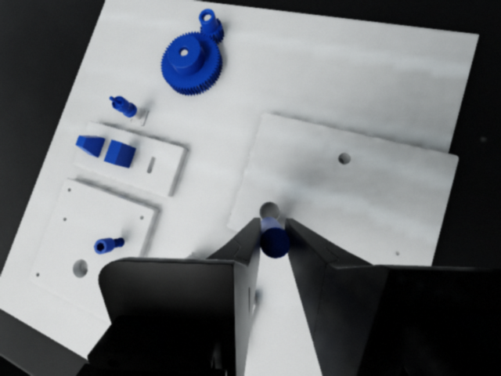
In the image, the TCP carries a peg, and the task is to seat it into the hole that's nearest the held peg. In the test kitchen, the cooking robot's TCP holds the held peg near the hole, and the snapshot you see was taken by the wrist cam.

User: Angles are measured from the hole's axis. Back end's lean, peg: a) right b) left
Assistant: a

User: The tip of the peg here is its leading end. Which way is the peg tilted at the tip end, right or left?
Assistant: Left

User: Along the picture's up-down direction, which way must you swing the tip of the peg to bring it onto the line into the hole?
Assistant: Downward

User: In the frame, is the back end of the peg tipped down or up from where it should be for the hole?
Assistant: down

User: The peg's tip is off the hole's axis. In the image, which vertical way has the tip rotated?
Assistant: Up

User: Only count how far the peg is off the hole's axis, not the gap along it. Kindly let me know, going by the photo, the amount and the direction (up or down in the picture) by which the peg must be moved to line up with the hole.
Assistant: Up, 11.7 mm

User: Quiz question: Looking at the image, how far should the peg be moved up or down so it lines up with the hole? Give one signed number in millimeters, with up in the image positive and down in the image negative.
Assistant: +11.7 mm

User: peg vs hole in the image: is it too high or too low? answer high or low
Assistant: low
